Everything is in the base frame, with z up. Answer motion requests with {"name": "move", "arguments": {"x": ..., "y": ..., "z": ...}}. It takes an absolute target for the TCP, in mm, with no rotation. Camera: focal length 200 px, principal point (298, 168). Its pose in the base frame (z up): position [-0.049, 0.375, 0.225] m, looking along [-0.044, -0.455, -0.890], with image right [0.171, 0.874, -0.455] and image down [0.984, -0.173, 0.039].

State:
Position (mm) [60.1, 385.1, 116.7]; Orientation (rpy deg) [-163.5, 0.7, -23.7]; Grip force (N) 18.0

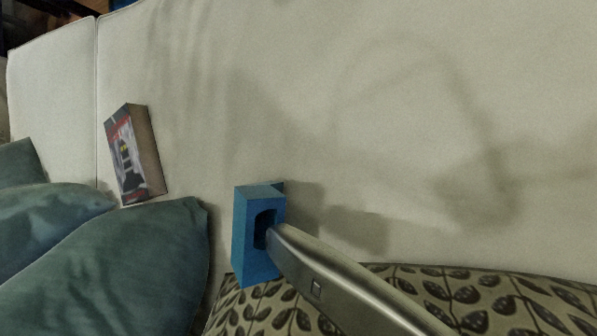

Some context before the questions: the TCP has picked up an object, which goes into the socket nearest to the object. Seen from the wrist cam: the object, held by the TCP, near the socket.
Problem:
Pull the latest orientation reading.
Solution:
[-163.5, 0.7, -23.7]
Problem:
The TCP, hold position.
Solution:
{"name": "move", "arguments": {"x": 60.1, "y": 385.1, "z": 116.7}}
